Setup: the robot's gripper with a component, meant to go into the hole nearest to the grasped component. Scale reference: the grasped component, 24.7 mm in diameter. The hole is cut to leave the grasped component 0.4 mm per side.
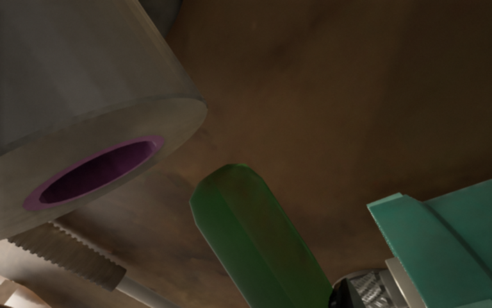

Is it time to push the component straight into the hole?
Not yet. Tilt the component's rear end 2 deg to the right and 4 deg away from the viewer, pivoting on its leading end. Shift the component 22.1 mm to the left and 10.0 mm toward the viewer. Then slide it straight in.
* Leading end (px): x=213, y=173
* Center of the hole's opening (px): x=107, y=170
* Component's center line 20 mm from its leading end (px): x=247, y=227
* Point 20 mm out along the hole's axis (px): x=154, y=240
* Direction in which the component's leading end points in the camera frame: [-0.55, -0.83, 0.07]
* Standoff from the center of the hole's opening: 14.8 mm
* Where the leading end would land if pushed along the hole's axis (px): x=186, y=135
